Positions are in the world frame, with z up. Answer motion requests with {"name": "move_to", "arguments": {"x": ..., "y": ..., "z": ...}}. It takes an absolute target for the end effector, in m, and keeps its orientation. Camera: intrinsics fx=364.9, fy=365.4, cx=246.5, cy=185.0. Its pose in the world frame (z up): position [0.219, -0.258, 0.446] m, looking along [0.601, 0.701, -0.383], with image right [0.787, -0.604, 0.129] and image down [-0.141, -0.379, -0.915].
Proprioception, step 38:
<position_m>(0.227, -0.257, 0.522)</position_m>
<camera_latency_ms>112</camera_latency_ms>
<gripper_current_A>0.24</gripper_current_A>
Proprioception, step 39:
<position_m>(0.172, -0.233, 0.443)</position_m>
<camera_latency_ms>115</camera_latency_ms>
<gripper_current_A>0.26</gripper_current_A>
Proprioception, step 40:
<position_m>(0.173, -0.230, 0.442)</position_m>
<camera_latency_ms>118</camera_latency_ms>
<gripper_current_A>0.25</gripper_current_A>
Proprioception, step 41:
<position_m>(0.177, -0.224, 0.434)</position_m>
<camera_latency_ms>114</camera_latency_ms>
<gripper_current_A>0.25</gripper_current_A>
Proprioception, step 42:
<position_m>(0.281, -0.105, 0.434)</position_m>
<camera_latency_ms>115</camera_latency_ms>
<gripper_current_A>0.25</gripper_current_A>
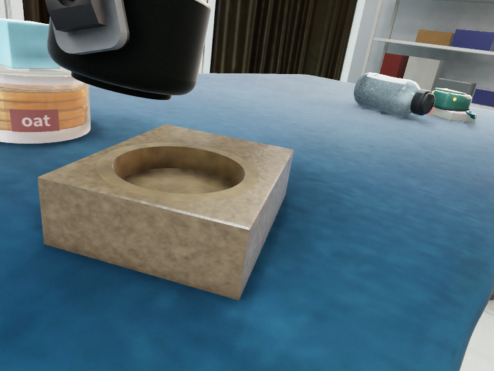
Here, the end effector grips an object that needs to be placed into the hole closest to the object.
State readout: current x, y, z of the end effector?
(0.281, -0.105, 0.434)
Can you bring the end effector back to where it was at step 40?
{"name": "move_to", "arguments": {"x": 0.173, "y": -0.230, "z": 0.442}}
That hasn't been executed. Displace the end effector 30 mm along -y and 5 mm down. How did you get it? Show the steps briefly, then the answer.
Now at (0.281, -0.105, 0.434)
Move by (0.000, -0.030, -0.005)
x: 0.281 + 0.000 = 0.281
y: -0.105 - 0.030 = -0.135
z: 0.434 - 0.005 = 0.429
So: {"name": "move_to", "arguments": {"x": 0.281, "y": -0.135, "z": 0.429}}
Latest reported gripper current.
0.25 A
